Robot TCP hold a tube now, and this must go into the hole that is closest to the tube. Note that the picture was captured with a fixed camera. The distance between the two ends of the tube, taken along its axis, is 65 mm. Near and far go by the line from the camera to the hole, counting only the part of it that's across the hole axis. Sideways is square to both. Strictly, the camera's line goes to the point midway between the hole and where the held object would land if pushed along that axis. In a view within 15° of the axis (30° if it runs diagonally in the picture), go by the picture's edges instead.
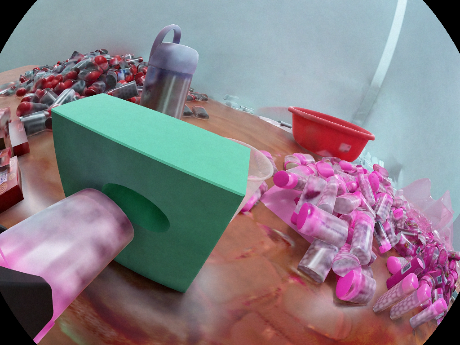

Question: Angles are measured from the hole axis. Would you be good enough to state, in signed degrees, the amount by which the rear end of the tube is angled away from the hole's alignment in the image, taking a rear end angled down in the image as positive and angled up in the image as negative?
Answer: -11°

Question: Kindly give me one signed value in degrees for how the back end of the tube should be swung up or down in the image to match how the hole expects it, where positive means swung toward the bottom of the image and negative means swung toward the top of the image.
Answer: +11°

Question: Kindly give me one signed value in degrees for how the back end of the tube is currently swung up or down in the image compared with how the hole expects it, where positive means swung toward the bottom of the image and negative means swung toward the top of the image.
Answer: -11°

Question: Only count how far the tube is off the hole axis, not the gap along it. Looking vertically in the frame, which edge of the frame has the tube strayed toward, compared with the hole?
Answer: The top edge

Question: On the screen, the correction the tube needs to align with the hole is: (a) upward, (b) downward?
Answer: (b) downward

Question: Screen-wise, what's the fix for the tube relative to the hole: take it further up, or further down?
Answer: Take it further down on the screen.

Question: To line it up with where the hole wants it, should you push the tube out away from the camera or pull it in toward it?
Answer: Pull in

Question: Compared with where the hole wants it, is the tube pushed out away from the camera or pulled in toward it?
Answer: Pushed out

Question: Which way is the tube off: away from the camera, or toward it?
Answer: away
